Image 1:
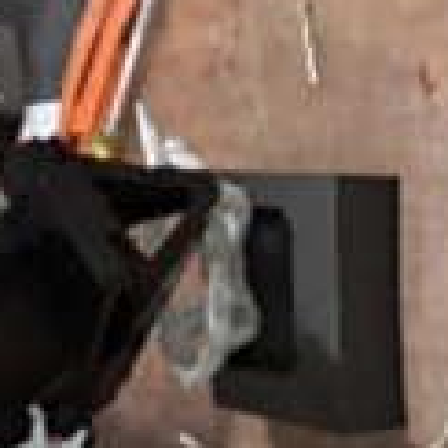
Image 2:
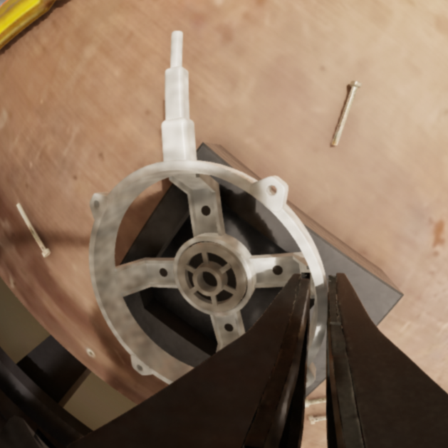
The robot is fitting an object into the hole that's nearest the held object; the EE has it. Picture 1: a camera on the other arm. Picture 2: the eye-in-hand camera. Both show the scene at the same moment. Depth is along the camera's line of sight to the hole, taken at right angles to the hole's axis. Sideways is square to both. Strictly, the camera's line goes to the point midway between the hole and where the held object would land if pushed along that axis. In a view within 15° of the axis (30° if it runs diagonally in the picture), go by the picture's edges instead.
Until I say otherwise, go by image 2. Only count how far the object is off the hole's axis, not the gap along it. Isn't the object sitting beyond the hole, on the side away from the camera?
No
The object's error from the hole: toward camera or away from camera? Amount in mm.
Toward camera, 13.3 mm.
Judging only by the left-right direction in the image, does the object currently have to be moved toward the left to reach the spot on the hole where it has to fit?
No
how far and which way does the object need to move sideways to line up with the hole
6.5 mm right
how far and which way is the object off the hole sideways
6.5 mm left
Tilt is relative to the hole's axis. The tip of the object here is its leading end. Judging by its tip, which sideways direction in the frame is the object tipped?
Right
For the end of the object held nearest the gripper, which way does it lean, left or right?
left
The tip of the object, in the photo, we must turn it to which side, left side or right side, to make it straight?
left
